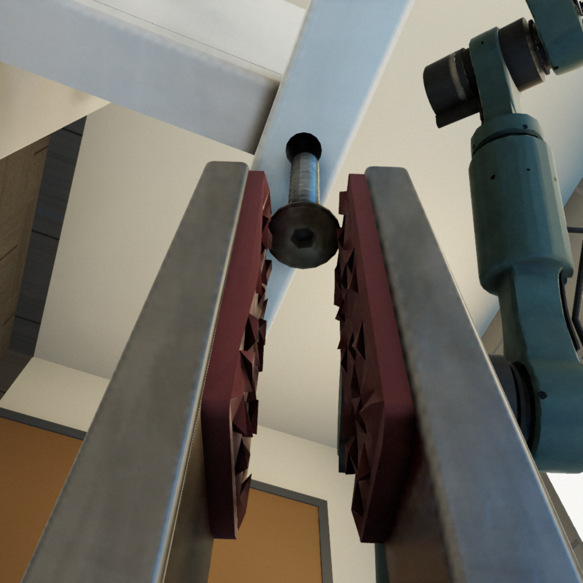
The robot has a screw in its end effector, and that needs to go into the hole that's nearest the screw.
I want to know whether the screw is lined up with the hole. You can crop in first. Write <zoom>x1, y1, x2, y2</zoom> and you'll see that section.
<zoom>230, 130, 380, 280</zoom>
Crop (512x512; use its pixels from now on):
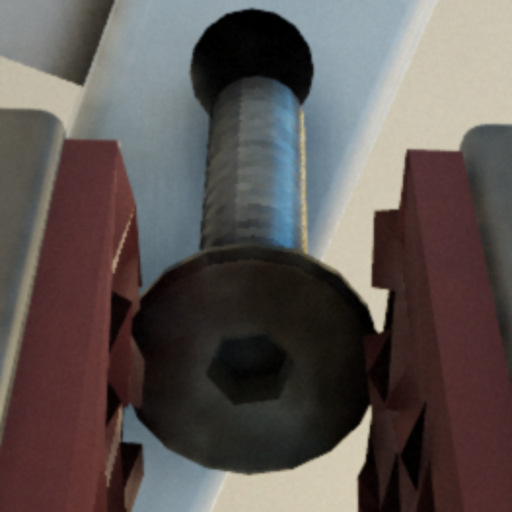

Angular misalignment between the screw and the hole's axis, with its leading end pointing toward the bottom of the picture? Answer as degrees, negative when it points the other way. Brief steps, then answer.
Leading end at [256, 117]
20 mm back along its center line: [252, 300]
If it were straight, that would be at [260, 251]
The difference has a component of 49.9 px toward the bottom of the picture
At about 22.62 px/mm, that's 49.9 / 22.62 = 2.2 mm
Its rear end leans asin(2.2 / 20) = 6° that way, so its leading end points toward the top of the picture
Answer: -6

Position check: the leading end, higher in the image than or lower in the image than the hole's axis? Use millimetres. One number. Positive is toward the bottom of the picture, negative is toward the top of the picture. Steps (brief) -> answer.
Leading end at [256, 117], hole at [251, 71]
Gap along the axis ≈ 3.2 mm
Pushed straight in, it lands at [256, 100]
Its miss has a component of 28.8 px toward the bottom of the picture
Scale that way ≈ 19.08 px/mm
Offset = 28.8 / 19.08 = 1.5 mm
Answer: 1.5

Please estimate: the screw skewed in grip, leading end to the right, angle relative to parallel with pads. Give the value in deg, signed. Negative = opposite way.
0

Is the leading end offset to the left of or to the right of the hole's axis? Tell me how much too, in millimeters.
Right, 0.3 mm

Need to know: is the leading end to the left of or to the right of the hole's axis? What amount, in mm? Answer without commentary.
Right, 0.3 mm

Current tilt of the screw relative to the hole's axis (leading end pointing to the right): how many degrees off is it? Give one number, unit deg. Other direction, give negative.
1

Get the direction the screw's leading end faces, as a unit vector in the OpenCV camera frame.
[0.03, -0.58, 0.82]

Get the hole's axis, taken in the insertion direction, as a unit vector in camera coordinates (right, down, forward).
[0.01, -0.48, 0.88]

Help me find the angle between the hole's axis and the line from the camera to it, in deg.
14°

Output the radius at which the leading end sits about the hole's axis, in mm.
1.5 mm
